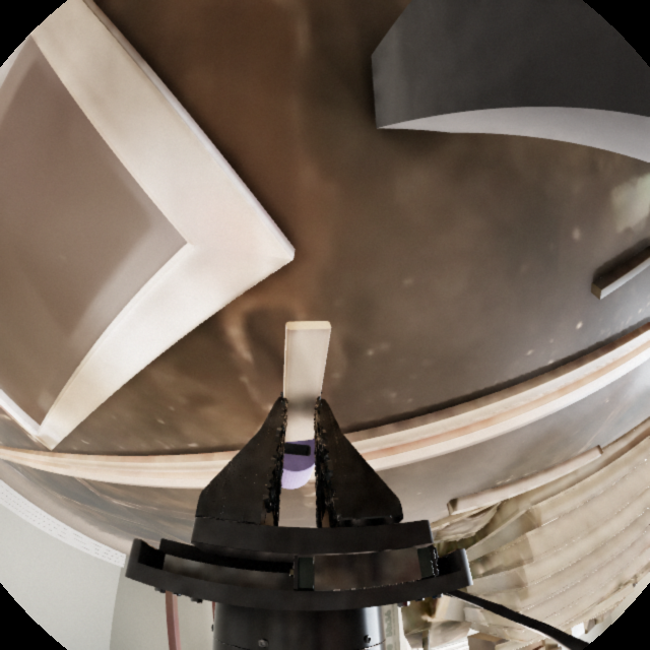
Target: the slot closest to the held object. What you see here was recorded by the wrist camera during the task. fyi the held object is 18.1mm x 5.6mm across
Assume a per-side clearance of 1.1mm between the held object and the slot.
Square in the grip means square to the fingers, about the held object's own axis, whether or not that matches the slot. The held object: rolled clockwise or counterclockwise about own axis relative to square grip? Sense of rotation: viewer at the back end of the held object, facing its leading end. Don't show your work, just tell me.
counterclockwise

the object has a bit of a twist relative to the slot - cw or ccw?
ccw

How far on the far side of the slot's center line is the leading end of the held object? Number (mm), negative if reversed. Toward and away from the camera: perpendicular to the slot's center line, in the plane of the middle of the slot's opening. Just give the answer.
-2.8

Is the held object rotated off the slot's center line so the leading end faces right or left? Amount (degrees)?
5.1° right

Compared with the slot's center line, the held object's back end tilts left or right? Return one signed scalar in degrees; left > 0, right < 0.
5.1

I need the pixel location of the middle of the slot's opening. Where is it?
[294, 449]

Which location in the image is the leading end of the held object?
[298, 436]

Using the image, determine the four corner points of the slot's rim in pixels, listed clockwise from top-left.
[279, 442], [309, 445], [309, 455], [278, 452]

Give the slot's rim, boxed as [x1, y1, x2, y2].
[278, 442, 309, 455]

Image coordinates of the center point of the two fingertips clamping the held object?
[301, 402]

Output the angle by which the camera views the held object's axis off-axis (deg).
33.3

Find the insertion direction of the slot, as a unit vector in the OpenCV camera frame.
[-0.20, 0.80, 0.57]

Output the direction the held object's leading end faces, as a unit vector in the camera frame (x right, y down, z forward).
[-0.12, 0.82, 0.56]

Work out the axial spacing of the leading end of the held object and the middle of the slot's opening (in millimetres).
20.5

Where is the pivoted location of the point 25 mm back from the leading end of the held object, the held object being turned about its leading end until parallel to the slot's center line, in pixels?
[304, 412]

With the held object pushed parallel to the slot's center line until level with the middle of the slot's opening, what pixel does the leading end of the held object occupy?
[293, 452]
